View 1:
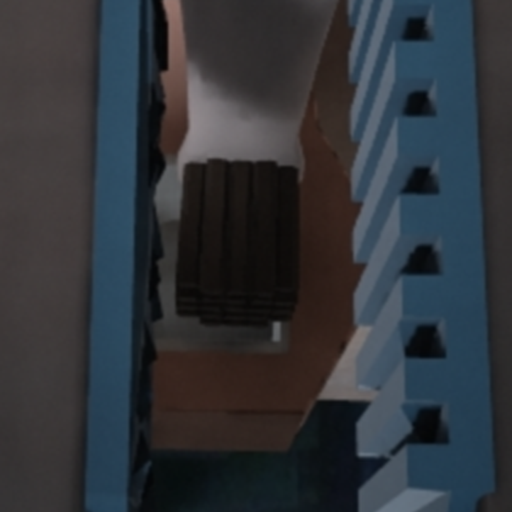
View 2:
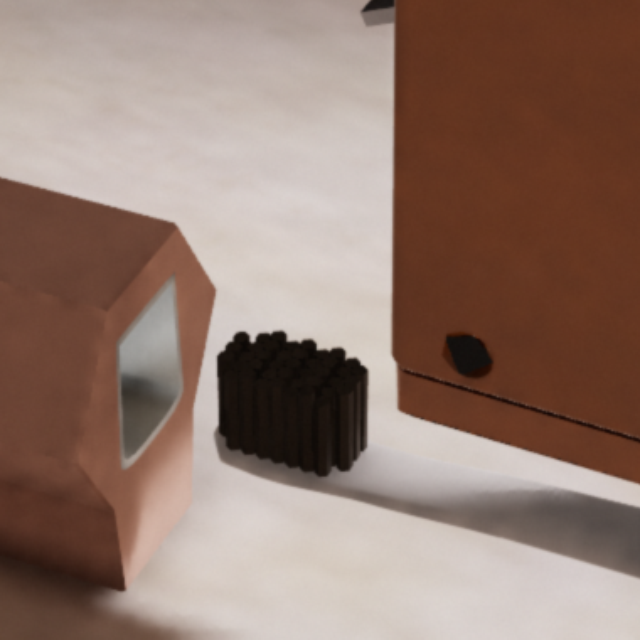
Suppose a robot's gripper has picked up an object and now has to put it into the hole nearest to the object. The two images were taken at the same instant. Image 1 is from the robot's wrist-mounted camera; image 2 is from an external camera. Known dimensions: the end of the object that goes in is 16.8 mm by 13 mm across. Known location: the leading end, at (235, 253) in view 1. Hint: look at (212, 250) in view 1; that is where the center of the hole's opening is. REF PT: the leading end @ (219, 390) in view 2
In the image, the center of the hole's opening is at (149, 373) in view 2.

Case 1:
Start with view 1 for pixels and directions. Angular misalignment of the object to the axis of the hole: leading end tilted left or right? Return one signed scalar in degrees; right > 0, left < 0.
-0.5

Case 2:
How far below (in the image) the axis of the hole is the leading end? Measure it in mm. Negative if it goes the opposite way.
2.9

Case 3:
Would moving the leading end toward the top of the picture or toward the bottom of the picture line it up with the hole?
up

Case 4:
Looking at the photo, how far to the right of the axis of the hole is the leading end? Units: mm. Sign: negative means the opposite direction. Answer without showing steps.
2.5

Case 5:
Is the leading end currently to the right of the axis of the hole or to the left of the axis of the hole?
right

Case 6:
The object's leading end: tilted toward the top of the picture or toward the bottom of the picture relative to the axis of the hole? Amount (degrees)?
down, 0.5°

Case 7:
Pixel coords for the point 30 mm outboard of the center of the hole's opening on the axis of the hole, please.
(212, 186)

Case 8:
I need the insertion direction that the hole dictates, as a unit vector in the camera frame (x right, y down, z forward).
[0.02, 0.31, 0.95]

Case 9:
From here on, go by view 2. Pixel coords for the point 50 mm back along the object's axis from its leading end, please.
(561, 490)

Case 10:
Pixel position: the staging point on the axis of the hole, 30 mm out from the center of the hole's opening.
(348, 429)

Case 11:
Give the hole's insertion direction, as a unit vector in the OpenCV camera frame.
[-0.91, -0.24, 0.35]

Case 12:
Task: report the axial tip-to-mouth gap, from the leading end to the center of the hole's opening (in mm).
12.0 mm

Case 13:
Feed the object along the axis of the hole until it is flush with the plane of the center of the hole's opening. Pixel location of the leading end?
(140, 367)

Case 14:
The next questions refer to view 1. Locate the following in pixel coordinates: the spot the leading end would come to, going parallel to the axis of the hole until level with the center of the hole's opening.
(234, 275)
